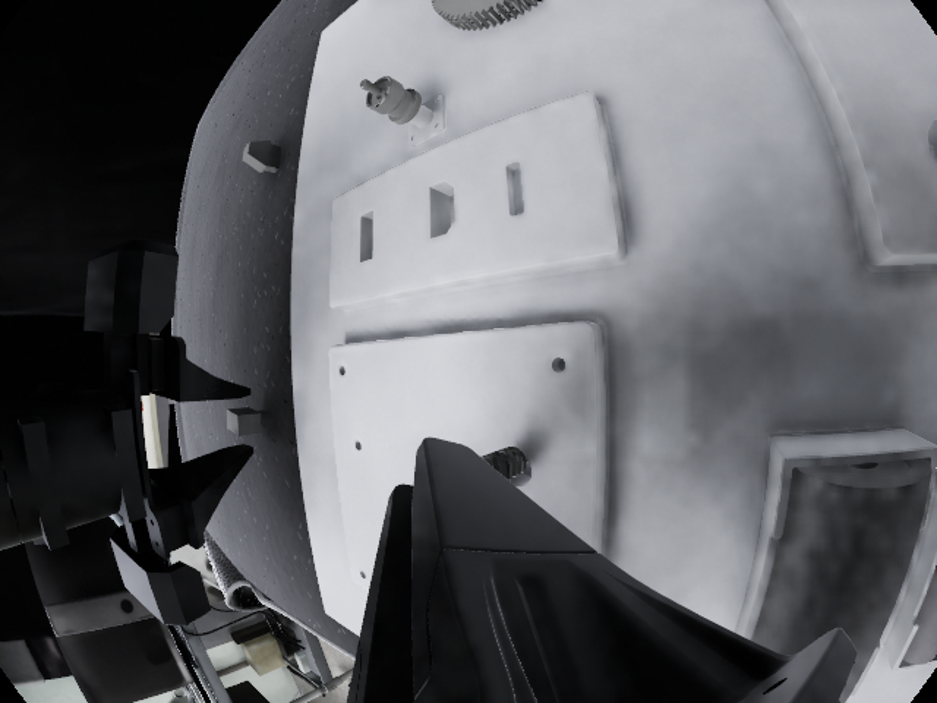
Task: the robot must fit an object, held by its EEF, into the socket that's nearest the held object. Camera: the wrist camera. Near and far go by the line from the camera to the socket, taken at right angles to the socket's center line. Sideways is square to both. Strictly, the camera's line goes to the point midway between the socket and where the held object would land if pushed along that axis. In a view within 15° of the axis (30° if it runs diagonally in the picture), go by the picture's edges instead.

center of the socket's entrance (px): (516, 471)
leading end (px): (513, 460)
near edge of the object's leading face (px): (525, 454)
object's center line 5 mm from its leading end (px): (503, 465)
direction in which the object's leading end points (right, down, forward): [0.64, 0.00, 0.77]
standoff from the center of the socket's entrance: 3.2 mm
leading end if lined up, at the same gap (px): (511, 474)
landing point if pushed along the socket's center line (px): (519, 458)

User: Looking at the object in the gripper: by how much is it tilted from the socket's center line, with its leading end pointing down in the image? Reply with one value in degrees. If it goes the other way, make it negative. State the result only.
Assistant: +2

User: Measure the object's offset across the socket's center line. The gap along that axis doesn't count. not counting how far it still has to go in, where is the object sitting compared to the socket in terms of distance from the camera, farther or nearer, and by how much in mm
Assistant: nearer, 2.7 mm

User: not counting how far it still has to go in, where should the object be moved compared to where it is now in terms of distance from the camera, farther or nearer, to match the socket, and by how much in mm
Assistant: farther, 2.7 mm

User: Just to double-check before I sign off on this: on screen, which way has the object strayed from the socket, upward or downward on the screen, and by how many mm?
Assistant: Upward, 2.9 mm

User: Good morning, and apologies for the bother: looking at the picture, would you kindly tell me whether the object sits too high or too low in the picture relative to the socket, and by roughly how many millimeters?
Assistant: Too high, by 2.9 mm
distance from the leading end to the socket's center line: 4.0 mm
